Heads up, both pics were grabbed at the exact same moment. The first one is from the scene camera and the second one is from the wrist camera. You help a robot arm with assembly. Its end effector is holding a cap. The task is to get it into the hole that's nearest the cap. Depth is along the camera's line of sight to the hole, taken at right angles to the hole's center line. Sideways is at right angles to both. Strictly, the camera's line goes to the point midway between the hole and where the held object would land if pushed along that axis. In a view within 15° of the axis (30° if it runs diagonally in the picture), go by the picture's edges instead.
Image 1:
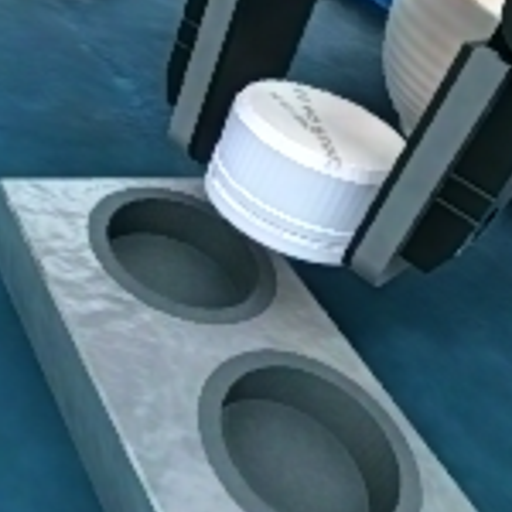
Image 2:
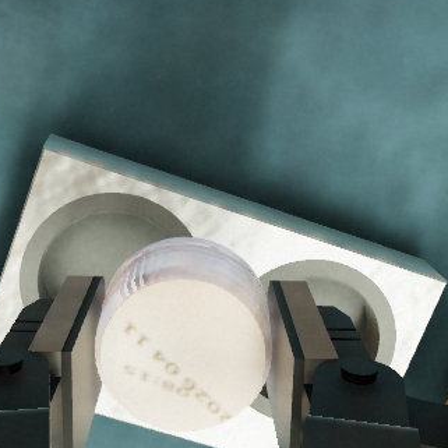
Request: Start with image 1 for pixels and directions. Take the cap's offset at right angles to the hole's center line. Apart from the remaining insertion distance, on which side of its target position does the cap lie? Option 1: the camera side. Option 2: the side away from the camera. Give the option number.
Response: 1
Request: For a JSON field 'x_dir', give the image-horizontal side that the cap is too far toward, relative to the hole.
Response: right
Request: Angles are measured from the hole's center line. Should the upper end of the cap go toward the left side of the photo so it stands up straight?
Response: No
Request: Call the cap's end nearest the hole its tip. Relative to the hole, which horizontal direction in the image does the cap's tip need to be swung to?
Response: Left
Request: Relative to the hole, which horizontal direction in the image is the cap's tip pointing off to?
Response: Right
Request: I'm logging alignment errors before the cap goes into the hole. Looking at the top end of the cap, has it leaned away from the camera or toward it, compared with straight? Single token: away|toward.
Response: away
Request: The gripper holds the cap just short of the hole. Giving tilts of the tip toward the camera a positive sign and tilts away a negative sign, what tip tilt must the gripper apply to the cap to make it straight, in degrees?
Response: -3.0°
